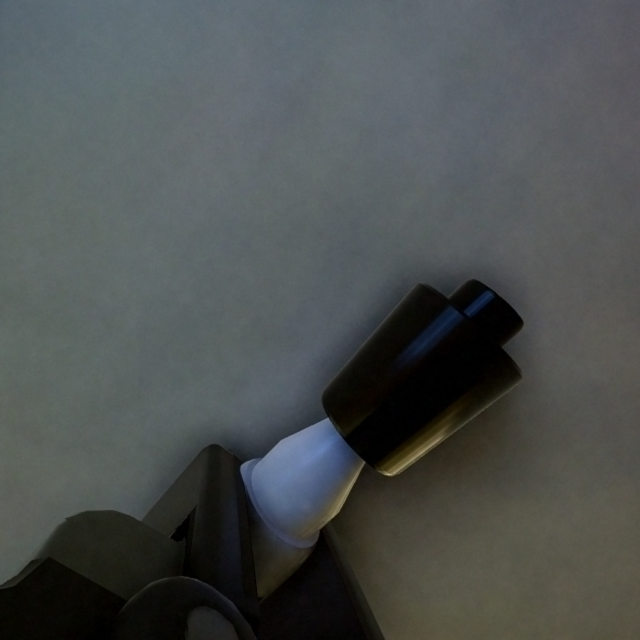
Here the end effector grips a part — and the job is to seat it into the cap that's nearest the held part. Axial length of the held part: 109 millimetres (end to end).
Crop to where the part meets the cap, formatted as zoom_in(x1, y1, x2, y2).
zoom_in(270, 340, 460, 530)
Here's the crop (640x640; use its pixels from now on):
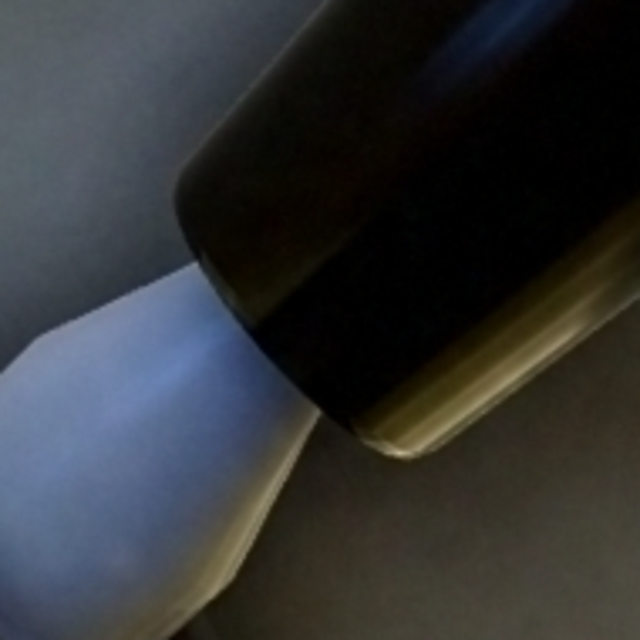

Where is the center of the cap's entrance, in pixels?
[298, 305]

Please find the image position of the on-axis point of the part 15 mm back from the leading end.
[64, 518]

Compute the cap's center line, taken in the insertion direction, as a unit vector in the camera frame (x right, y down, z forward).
[0.69, -0.71, -0.16]

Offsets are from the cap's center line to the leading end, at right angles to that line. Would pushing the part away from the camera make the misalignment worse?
Yes

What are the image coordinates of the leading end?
[277, 314]

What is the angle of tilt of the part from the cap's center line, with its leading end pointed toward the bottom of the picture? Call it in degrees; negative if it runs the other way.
-1

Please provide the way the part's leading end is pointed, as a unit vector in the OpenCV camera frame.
[0.69, -0.71, -0.14]

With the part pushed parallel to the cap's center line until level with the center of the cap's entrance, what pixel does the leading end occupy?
[302, 291]

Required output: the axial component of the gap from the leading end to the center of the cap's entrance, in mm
1.6 mm

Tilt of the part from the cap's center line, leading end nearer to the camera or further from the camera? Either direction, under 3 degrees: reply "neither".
neither
